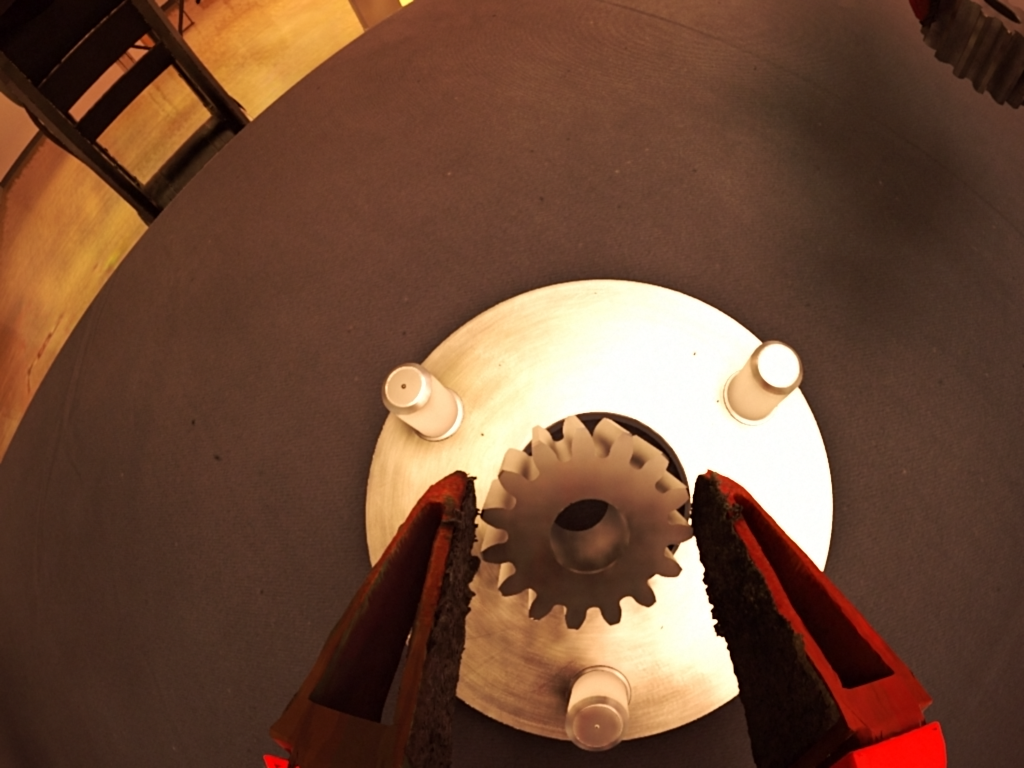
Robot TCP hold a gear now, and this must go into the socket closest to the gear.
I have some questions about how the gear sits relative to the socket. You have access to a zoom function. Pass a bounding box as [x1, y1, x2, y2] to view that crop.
[440, 340, 810, 710]
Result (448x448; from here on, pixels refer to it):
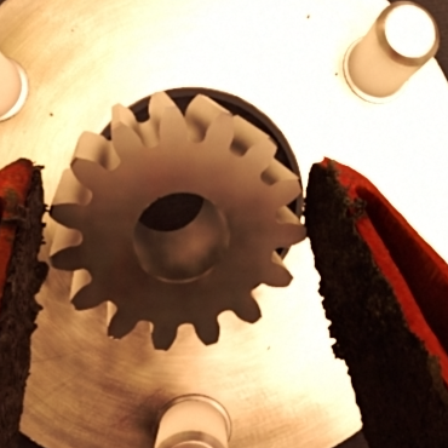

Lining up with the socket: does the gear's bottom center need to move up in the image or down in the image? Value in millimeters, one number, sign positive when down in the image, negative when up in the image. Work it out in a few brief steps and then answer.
Bottom at [166, 195], socket at [190, 195]
Gap along the axis ≈ 15.1 mm
Pushed straight in, it lands at [170, 201]
Its miss has a component of 4.9 px down in the image
Scale that way ≈ 4.41 px/mm
Offset = 4.9 / 4.41 = 1.1 mm
Final answer: -1.1

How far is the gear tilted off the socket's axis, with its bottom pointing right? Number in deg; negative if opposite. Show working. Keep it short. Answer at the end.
Bottom at [166, 195]
20 mm back along its center line: [177, 227]
If it were straight, that would be at [160, 184]
The difference has a component of 15.7 px right
At about 6.0 px/mm, that's 15.7 / 6.0 = 2.6 mm
Its back end leans asin(2.6 / 20) = 7° that way, so its bottom points left
Final answer: -7

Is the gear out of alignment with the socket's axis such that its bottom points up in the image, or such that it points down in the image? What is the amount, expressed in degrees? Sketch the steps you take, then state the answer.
Bottom at [166, 195]
20 mm back along its center line: [177, 227]
If it were straight, that would be at [160, 184]
The difference has a component of 43.0 px down in the image
At about 5.94 px/mm, that's 43.0 / 5.94 = 7.2 mm
Its back end leans asin(7.2 / 20) = 21° that way, so its bottom points up in the image
Final answer: 21 deg up

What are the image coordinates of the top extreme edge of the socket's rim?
[186, 87]

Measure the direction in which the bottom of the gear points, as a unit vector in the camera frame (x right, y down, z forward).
[0.04, -0.03, 1.00]

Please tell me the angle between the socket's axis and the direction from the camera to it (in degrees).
5

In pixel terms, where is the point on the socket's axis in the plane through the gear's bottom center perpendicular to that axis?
[189, 189]
